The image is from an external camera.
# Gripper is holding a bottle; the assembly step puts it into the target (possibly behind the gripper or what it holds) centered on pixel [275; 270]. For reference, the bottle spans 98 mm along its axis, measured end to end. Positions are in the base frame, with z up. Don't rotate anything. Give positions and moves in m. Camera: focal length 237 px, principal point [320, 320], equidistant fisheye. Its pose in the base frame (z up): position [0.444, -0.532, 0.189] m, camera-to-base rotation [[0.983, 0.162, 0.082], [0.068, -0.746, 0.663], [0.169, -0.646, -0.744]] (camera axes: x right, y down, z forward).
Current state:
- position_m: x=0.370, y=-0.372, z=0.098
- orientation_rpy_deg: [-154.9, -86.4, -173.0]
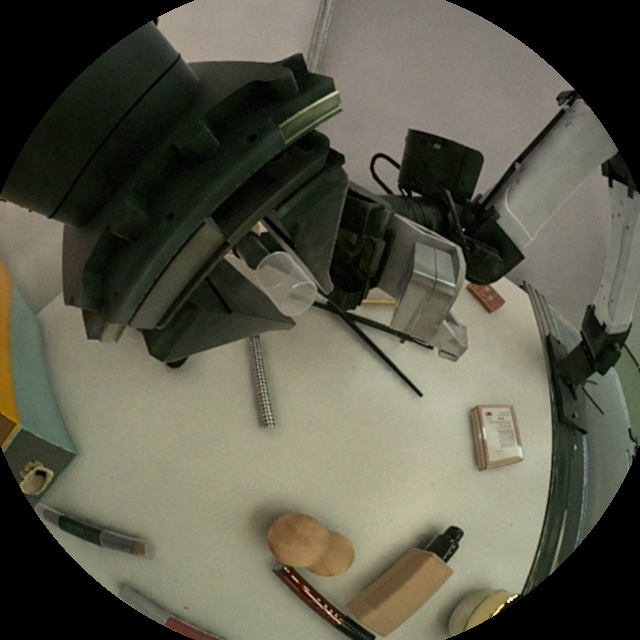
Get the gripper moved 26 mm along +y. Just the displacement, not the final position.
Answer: x=0.000, y=0.026, z=0.000
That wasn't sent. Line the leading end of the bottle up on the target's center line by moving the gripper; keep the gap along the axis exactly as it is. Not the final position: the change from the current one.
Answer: x=-0.001, y=0.000, z=0.009
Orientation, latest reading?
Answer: [-154.9, -86.4, -173.0]
